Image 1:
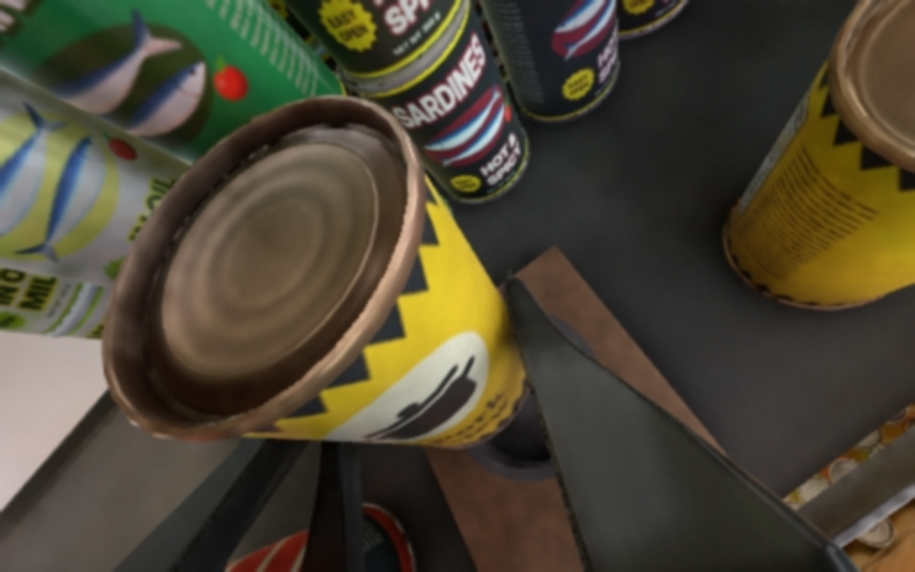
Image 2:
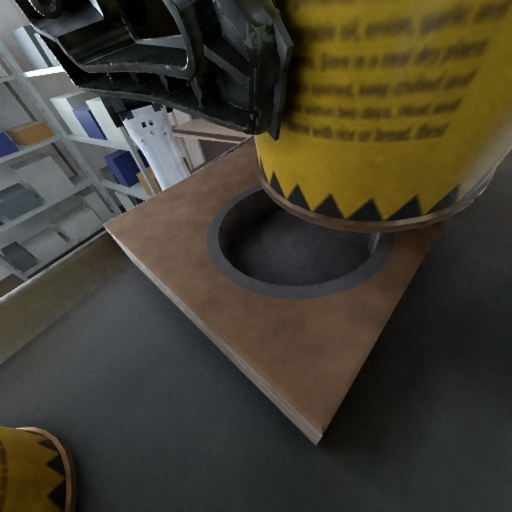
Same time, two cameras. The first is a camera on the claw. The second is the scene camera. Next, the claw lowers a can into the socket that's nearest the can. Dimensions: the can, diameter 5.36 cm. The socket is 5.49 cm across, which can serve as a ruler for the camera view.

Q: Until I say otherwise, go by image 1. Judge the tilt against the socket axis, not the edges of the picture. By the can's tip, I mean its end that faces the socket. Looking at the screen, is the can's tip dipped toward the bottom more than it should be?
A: Yes

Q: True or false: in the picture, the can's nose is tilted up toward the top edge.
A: False

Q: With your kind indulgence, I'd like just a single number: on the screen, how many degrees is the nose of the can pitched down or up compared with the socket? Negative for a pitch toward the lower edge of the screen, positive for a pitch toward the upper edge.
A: -9°

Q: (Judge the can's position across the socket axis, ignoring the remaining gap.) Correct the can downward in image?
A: Yes

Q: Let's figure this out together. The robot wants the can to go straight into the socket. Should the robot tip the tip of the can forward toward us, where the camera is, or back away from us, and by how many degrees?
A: Forward toward us, 4 degrees.

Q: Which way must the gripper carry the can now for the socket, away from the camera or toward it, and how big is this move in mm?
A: Toward the camera, 16 mm.

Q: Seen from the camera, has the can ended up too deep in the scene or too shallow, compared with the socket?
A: Too deep
